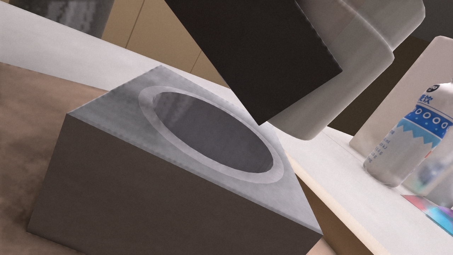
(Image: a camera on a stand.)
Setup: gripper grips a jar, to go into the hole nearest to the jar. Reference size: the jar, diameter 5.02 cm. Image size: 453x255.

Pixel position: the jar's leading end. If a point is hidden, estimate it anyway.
(264, 97)

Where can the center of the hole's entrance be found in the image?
(216, 127)

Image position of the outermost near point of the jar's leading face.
(256, 115)

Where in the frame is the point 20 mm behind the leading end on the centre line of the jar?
(298, 56)

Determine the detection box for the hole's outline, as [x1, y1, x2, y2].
[152, 92, 273, 173]

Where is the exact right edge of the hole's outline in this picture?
(273, 162)

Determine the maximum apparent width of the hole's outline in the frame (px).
137

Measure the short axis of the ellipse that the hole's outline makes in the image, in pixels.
48

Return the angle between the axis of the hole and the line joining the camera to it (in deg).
70

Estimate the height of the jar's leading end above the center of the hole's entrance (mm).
18.6

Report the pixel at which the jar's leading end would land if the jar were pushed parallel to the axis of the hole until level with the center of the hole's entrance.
(240, 133)

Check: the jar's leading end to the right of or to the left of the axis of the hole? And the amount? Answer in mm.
10.0 mm right

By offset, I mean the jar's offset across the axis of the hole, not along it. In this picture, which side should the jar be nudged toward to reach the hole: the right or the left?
It should be nudged toward the left.

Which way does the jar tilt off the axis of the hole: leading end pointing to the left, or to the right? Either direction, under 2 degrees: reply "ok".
Left

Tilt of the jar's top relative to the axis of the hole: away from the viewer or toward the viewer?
Toward

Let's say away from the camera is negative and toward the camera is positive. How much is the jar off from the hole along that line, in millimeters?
-9.5 mm
